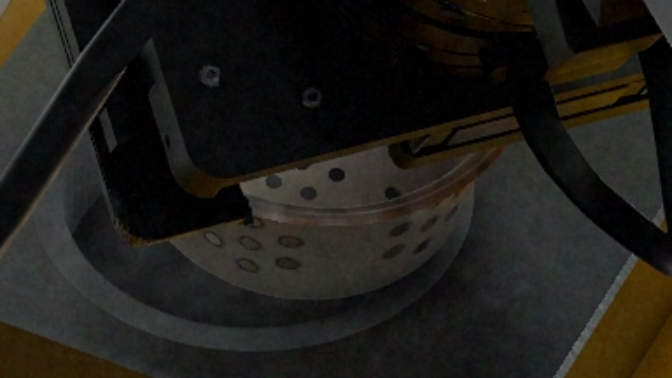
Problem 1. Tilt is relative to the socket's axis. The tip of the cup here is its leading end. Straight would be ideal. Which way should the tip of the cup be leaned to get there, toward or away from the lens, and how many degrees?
Toward the lens, 9°
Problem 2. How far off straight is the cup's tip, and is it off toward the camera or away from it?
9°, away from the camera
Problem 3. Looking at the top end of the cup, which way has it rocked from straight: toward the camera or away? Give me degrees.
Toward the camera, 9°
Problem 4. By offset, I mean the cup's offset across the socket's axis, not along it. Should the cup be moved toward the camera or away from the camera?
toward the camera
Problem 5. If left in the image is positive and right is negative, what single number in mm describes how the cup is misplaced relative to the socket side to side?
-9 mm
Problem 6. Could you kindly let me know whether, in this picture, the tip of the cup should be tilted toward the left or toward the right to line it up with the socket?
The tip should be tilted toward the right.
